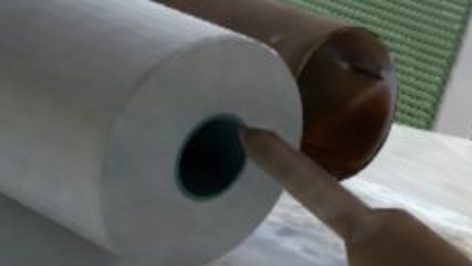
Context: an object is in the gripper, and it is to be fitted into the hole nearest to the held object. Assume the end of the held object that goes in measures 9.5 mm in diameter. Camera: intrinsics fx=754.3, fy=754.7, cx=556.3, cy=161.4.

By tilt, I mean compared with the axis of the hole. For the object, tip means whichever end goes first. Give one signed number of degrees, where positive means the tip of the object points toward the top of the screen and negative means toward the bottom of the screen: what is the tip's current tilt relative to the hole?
11

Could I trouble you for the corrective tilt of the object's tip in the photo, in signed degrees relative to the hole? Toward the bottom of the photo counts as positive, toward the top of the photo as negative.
+11°

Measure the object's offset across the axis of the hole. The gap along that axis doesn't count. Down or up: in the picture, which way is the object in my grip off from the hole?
up

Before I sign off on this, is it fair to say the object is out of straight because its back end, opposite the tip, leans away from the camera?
No

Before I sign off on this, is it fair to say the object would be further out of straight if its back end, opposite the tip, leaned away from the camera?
No
